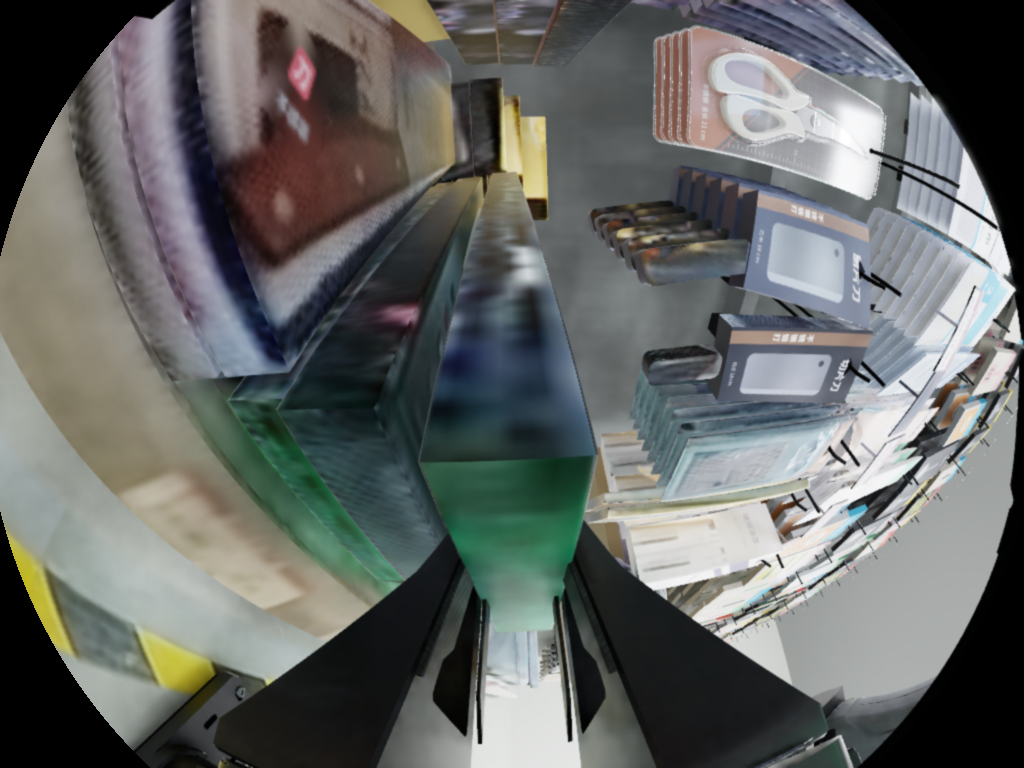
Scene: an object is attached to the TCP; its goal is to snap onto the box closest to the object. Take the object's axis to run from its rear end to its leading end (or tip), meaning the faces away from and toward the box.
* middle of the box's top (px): (474, 301)
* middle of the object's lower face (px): (490, 305)
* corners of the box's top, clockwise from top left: (482, 175), (490, 285), (469, 608), (378, 404)
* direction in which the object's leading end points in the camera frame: [-1.00, 0.05, 0.01]
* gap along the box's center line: 10.2 mm
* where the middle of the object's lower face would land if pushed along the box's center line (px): (471, 306)
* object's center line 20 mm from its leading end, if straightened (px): (527, 303)

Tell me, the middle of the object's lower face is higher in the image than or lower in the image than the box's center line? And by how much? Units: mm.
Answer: lower, 2.9 mm

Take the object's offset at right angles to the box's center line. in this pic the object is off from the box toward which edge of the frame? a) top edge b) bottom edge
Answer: b

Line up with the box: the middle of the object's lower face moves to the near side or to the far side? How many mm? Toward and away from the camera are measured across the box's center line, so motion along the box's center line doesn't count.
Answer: Unclear from this view: probably between 4.0 mm to the far side and 27.0 mm to the far side. I'd look again from closer, or from another side.

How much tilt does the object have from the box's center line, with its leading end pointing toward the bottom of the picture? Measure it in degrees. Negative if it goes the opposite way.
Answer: 1
